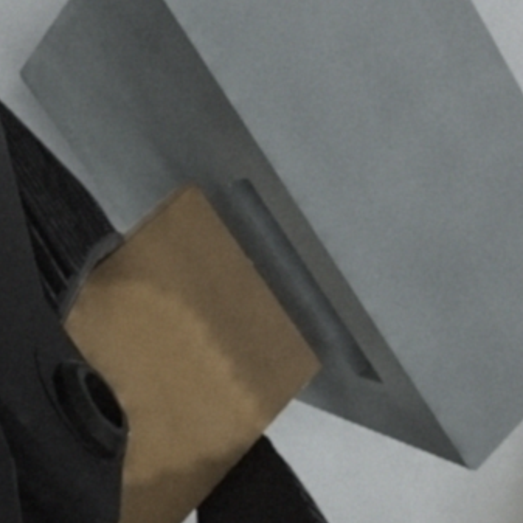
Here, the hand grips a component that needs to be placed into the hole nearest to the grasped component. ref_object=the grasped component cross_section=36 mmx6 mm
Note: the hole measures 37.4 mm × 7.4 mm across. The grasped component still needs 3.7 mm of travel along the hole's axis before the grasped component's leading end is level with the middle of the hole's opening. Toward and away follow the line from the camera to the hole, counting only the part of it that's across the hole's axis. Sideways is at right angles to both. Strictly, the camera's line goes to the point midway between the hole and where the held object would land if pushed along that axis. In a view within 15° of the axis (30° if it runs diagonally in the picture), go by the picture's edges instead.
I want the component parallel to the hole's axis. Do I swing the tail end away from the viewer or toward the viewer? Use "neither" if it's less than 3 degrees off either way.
away
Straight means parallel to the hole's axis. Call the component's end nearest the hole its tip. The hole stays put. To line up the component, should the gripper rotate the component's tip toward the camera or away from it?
Rotate the tip 6° toward the camera.
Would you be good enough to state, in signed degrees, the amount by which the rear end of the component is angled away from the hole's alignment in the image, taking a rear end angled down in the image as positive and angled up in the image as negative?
+4°
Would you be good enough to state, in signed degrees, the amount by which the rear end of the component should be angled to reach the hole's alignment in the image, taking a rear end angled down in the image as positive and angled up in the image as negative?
-4°
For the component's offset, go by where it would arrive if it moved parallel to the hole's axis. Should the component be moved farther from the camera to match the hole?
No
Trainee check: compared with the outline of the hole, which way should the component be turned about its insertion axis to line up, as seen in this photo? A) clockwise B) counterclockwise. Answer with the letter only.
B
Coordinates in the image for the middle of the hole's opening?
[305, 283]
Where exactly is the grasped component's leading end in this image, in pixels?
[251, 277]
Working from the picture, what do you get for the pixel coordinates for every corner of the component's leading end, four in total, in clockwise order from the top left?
[177, 186], [195, 181], [324, 365], [301, 362]
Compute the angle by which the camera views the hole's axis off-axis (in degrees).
69
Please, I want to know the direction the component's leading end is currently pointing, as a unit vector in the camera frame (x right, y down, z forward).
[0.68, -0.61, 0.41]
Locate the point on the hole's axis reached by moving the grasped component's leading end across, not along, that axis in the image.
[287, 298]
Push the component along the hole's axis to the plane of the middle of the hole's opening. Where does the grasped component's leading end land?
[268, 262]
